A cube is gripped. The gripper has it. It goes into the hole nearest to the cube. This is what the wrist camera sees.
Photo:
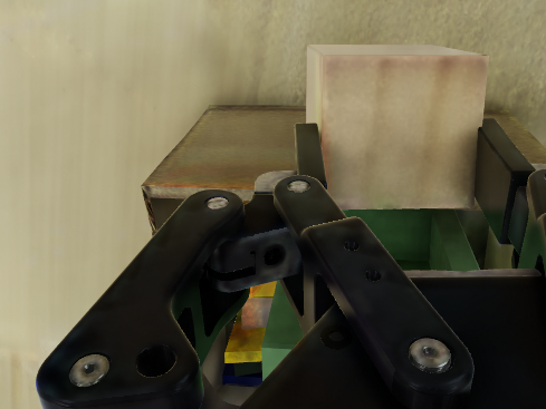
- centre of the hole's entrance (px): x=377, y=239
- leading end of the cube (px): x=379, y=183
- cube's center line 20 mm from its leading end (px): x=382, y=127
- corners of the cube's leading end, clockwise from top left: x=305, y=164, x=425, y=163, x=475, y=208, x=319, y=211
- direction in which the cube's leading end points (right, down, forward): [0.00, 0.97, 0.26]
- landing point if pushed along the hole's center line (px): x=376, y=254

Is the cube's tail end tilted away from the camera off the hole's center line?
yes

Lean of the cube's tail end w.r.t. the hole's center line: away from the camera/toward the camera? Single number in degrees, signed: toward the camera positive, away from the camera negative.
-5

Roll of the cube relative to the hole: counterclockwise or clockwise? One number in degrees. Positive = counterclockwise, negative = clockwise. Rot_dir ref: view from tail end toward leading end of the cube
9

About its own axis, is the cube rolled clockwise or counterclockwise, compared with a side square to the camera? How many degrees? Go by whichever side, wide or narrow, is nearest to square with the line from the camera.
13° counterclockwise

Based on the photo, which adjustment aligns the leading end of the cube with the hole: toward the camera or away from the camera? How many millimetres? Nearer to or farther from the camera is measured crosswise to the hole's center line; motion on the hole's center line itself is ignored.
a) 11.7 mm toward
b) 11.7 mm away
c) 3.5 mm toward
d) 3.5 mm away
b

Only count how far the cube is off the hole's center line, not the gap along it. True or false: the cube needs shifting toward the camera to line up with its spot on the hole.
False
